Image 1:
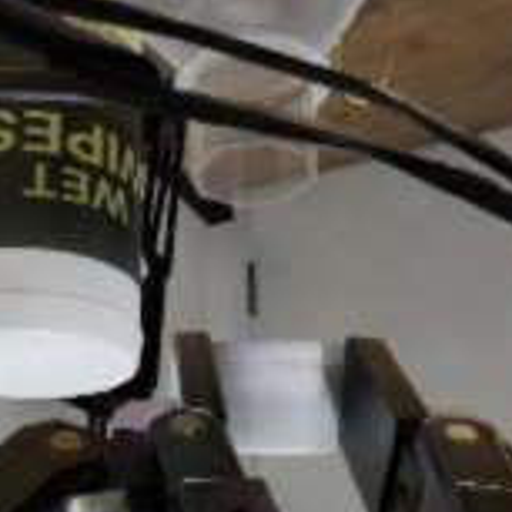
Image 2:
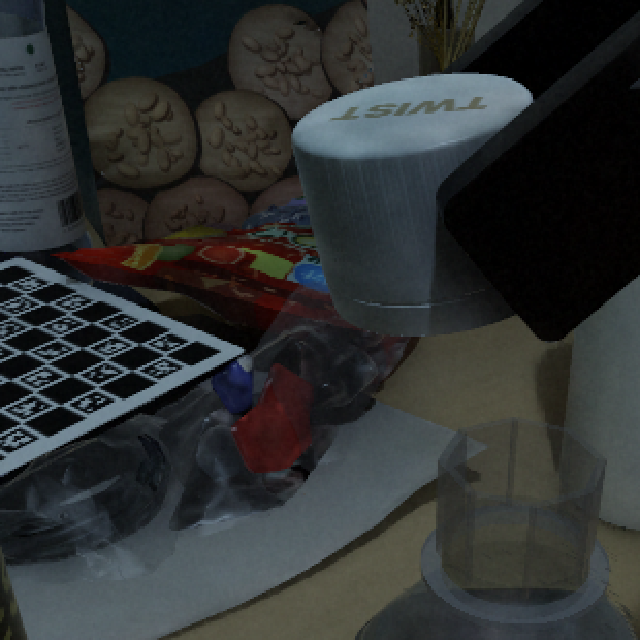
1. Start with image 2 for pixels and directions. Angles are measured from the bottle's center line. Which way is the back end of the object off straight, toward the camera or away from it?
Toward the camera, by 3°.
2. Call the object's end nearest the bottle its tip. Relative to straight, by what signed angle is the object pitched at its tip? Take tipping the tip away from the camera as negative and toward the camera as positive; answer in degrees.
-3°
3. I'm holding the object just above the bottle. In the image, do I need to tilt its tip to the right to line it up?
No
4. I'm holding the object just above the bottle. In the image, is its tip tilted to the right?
Yes
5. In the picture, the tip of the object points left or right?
right
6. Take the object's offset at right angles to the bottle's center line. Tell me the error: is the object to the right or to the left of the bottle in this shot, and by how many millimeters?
To the left, 11.7 millimeters
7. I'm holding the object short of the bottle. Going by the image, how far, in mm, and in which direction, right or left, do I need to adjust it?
11.7 mm, right
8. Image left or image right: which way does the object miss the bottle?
Image left
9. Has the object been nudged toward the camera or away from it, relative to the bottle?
Toward it
